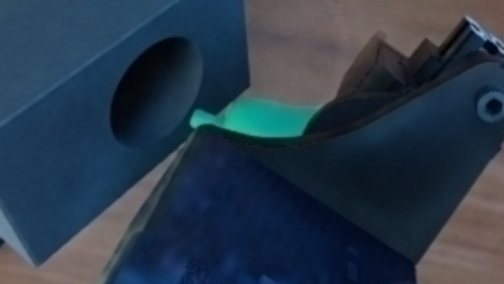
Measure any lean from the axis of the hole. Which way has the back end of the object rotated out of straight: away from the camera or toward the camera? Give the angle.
Away from the camera, 35°
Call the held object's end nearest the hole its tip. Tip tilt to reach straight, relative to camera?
35° away from the camera.
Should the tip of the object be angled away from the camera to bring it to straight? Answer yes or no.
yes
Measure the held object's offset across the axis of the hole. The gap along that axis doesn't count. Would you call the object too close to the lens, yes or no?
No
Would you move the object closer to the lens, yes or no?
Yes
